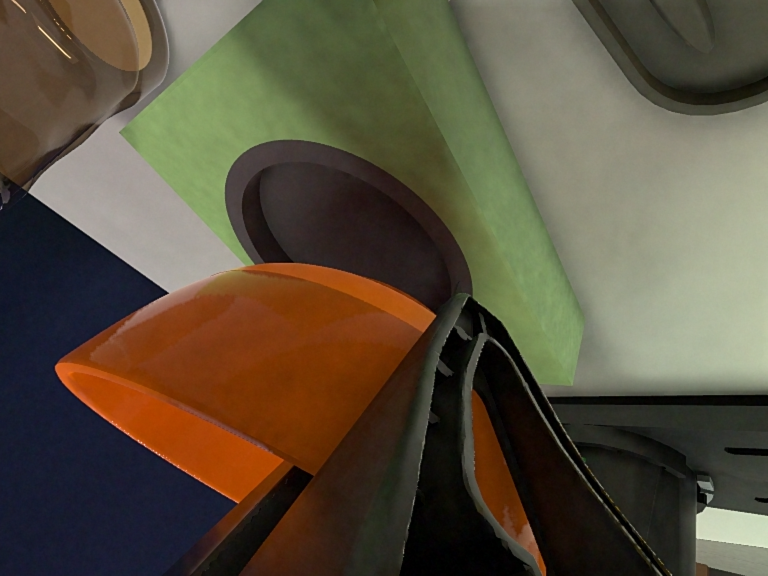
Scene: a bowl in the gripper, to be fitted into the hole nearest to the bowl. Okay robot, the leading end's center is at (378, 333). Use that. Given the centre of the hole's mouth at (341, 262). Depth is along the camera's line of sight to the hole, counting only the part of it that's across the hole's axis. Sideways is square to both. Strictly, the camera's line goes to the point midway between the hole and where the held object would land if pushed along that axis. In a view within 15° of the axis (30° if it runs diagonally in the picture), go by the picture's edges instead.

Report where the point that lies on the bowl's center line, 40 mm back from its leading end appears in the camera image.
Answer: (315, 454)
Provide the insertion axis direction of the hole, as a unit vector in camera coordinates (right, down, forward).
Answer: [0.41, -0.72, 0.56]
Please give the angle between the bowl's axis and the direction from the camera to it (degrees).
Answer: 61.2°
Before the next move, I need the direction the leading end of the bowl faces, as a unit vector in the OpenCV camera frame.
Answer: [0.40, -0.72, 0.56]
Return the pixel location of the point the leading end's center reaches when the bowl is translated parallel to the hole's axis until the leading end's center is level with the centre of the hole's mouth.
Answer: (407, 280)
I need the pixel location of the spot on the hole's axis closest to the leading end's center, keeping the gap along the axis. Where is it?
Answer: (308, 310)
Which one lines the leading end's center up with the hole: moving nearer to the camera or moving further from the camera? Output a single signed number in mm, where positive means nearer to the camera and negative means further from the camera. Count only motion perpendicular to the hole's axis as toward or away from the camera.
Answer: -12
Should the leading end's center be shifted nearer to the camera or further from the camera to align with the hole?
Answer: further
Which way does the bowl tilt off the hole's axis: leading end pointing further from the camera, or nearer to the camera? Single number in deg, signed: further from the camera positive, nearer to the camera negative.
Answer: 0.4
